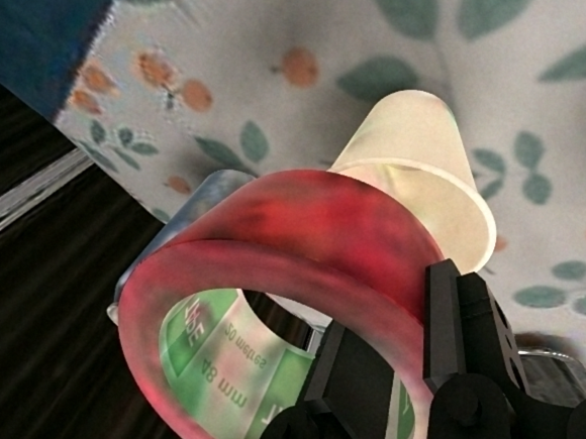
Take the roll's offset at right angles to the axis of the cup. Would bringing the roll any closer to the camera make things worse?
No

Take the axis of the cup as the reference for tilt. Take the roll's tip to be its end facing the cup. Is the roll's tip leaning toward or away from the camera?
It's leaning away from the camera.

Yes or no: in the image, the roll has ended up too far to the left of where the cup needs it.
Yes

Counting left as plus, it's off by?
22.4 mm

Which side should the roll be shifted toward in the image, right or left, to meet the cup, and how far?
Right, 22.4 mm
